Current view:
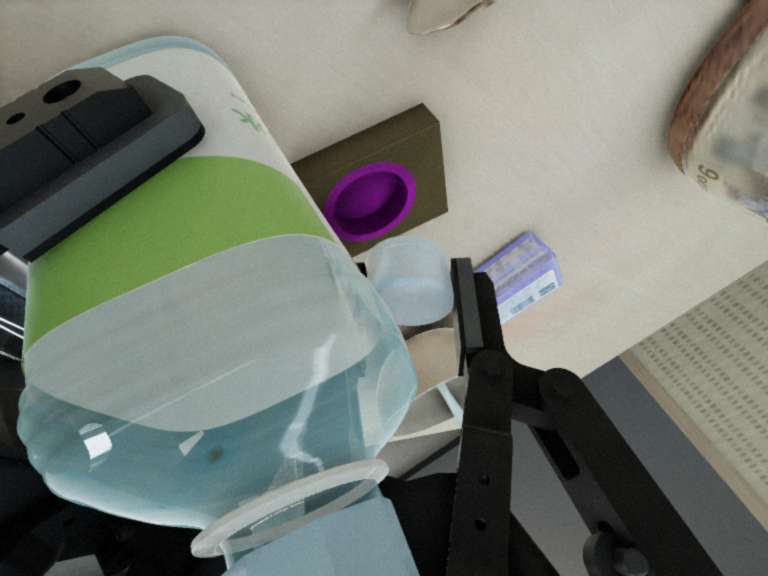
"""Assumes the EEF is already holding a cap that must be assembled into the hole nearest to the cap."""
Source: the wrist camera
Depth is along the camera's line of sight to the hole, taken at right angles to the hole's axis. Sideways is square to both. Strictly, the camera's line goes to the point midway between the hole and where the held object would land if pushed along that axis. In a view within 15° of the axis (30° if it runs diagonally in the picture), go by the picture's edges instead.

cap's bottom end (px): (406, 263)
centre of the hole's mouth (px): (371, 205)
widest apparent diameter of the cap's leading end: 82 px
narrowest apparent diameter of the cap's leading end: 52 px
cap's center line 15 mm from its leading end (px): (406, 294)
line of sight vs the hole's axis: 46 degrees
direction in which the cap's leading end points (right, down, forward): [0.04, -0.81, 0.59]
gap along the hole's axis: 37.0 mm
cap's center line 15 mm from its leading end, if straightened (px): (423, 292)
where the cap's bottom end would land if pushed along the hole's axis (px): (372, 204)
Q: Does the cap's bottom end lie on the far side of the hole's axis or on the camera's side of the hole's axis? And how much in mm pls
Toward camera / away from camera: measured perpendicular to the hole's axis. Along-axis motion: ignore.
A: camera's side, 0.3 mm
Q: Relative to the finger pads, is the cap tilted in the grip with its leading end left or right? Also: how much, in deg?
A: 0 degrees
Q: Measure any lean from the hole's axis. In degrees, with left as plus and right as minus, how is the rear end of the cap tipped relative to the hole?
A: +23°
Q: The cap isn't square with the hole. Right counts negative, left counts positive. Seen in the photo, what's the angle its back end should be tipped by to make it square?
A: -23°
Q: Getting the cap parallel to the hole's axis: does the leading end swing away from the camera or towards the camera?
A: towards
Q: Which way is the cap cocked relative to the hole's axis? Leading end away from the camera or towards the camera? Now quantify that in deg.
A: away, 10 degrees
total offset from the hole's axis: 0.5 mm
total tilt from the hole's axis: 25 degrees
